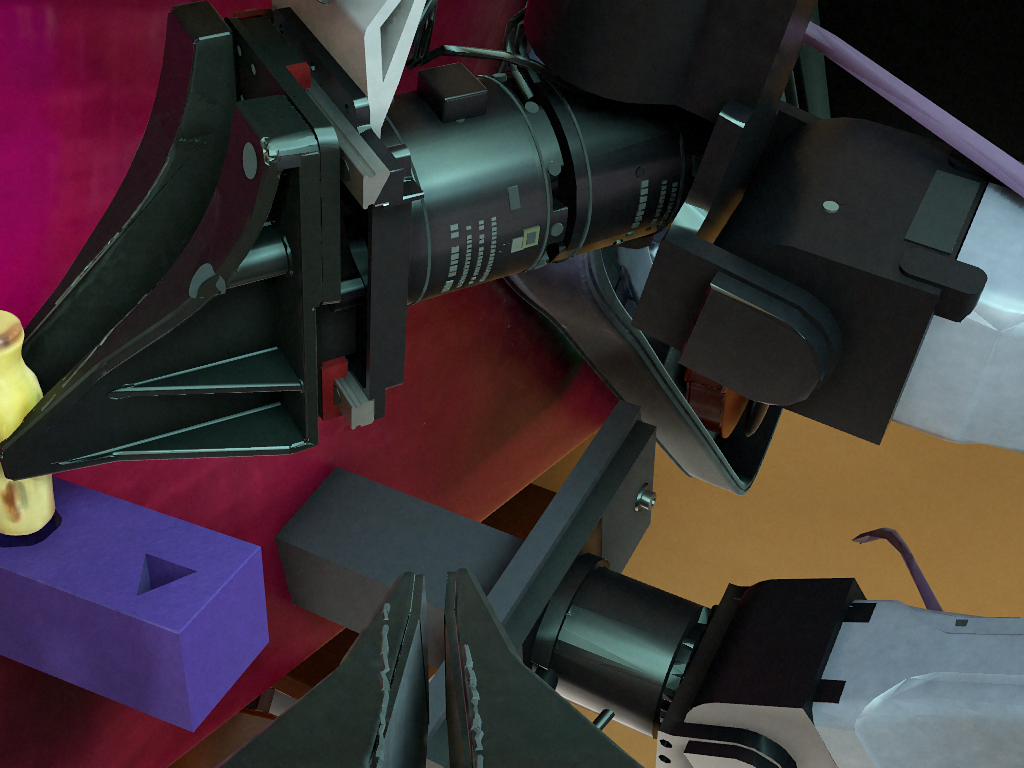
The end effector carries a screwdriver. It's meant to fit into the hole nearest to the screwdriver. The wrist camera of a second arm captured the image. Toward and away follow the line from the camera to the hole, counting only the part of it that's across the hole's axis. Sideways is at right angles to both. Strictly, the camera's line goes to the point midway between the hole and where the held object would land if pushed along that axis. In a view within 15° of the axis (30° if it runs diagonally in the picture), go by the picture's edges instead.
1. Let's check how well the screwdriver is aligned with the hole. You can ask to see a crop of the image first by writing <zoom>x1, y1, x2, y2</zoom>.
<zoom>0, 290, 330, 620</zoom>
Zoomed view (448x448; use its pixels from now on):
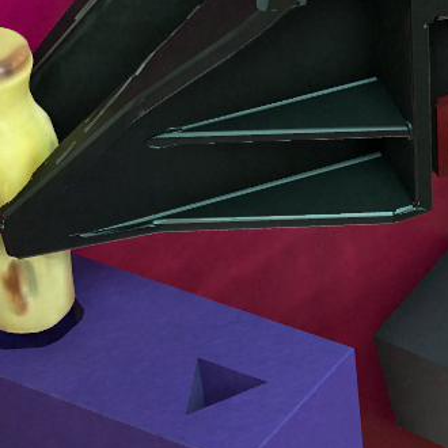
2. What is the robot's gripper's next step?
Tilt the screwdriver's tail end 8° further from the camera, pivoting on its leading end. Shift the screwdriver 4.7 mm further from the camera. Then push it straight in.
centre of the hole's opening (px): [31, 318]
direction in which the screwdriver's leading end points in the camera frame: [-0.14, 0.77, 0.63]
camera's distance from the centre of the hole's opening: 36.4 cm
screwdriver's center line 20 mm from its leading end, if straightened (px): [12, 228]
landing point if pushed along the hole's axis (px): [35, 331]
